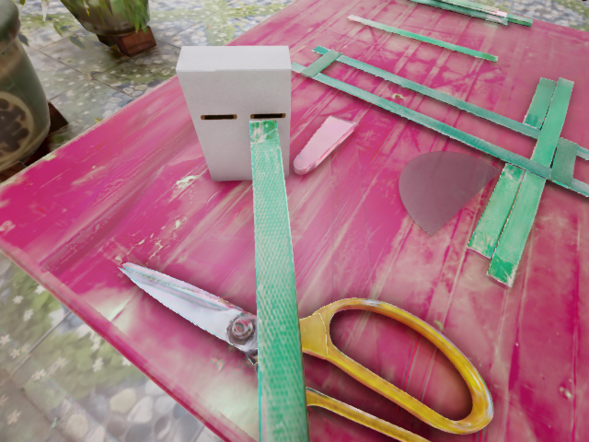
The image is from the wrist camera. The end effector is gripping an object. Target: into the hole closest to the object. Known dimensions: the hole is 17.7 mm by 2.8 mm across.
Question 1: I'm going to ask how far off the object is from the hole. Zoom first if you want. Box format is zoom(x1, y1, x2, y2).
zoom(180, 50, 320, 190)
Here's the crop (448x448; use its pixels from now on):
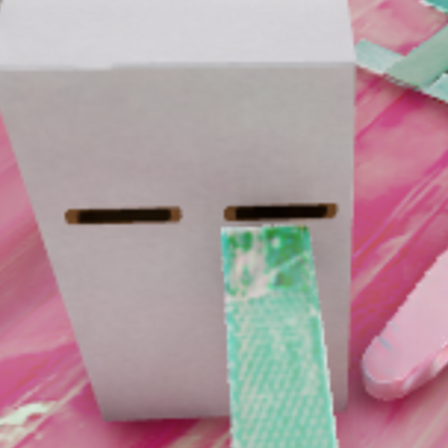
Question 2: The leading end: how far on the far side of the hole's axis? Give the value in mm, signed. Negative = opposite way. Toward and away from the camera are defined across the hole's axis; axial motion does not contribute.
-5.9
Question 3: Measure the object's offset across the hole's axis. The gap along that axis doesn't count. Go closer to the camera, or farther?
Farther.
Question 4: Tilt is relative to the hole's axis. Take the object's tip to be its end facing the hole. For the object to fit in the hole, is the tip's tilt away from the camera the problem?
No
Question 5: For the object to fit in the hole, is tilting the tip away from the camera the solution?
Yes
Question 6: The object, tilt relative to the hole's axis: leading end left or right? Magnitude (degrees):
1 degree left
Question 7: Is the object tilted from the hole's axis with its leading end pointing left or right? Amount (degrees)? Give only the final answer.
1 degree left
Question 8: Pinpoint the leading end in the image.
(265, 228)
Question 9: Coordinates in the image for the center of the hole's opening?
(280, 212)
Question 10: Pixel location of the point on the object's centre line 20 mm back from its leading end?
(269, 311)
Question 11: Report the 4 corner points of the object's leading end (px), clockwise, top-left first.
(222, 228), (307, 223), (307, 228), (222, 232)
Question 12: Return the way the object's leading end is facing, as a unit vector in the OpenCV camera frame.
[-0.09, -0.87, 0.49]
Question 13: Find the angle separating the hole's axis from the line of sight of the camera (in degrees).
36
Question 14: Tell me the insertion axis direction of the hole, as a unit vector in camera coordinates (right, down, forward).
[-0.09, -0.84, 0.53]
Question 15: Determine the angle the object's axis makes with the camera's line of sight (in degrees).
40
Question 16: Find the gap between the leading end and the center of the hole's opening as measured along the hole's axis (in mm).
12.5
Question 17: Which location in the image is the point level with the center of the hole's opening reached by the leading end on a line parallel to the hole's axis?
(263, 184)
